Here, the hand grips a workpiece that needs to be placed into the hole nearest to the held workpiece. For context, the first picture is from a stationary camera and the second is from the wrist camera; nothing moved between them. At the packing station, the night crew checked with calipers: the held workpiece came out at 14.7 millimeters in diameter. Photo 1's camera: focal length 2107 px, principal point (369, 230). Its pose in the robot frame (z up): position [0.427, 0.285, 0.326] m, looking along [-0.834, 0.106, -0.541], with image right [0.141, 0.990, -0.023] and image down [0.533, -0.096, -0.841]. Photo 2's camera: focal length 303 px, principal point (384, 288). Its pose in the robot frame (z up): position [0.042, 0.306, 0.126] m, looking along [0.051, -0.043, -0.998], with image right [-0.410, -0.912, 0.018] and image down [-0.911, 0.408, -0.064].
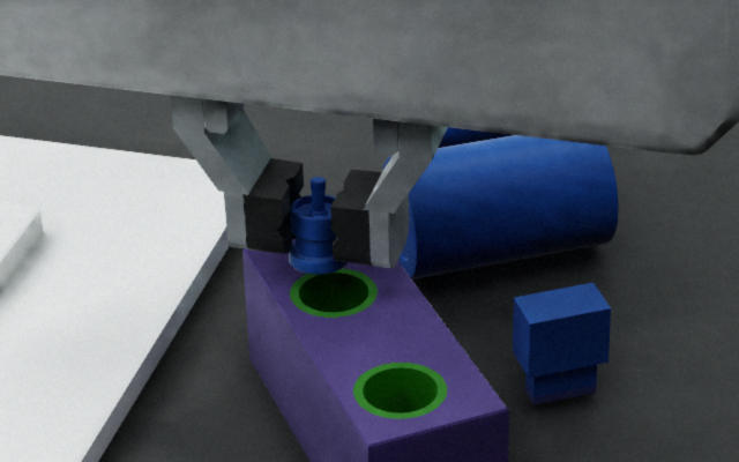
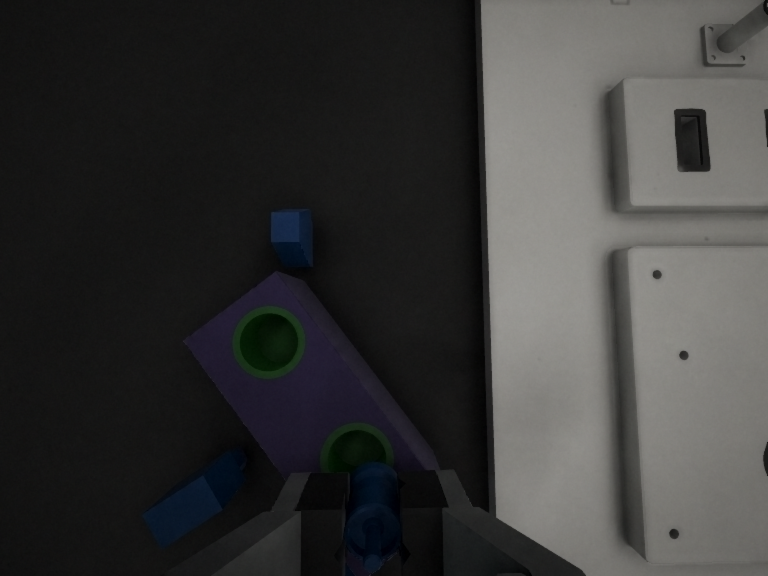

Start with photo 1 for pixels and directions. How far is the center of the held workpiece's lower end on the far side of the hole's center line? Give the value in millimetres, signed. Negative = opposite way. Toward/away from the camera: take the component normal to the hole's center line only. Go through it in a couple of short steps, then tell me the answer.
Photo 1: leading end at (318, 261), hole at (333, 292)
Photo 2: leading end at (373, 486), hole at (357, 460)
Let g be the gap along the axis, d the offset away from photo 1's camera, and s the offset to the right in photo 1
s ≈ -3.4 mm
In photo 1 it looks 7.8 mm out along the axis: 0.83 g + 0.56 d = 7.8
In photo 2 it looks 5.7 mm out along the axis: 0.44 g + 0.8 d + 0.4 s = 5.7
Solving: g = 5.5 mm, d = 5.8 mm
So: 5.8
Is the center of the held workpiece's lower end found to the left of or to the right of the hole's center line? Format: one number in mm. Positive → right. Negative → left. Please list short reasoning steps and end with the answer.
Leading end at (318, 261), hole at (333, 292)
Gap along the axis ≈ 5.5 mm
Pushed straight in, it lands at (319, 279)
Its miss has a component of 13.7 px left
Scale that way ≈ 4.07 px/mm
Offset = 13.7 / 4.07 = 3.4 mm
So: -3.4
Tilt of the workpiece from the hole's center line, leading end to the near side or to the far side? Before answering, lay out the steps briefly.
If it were straight, the workpiece would be seen about 56° from end-on
It's seen about 62° from end-on
Its back end leans 62 - 56 = 6° to the far side, so its leading end points to the near side
So: near side
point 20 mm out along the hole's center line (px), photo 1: (331, 223)
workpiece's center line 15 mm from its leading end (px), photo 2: (372, 533)
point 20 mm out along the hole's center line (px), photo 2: (350, 505)
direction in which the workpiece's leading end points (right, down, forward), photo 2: [-0.02, -0.03, 1.00]
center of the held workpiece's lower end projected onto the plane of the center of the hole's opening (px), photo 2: (374, 475)
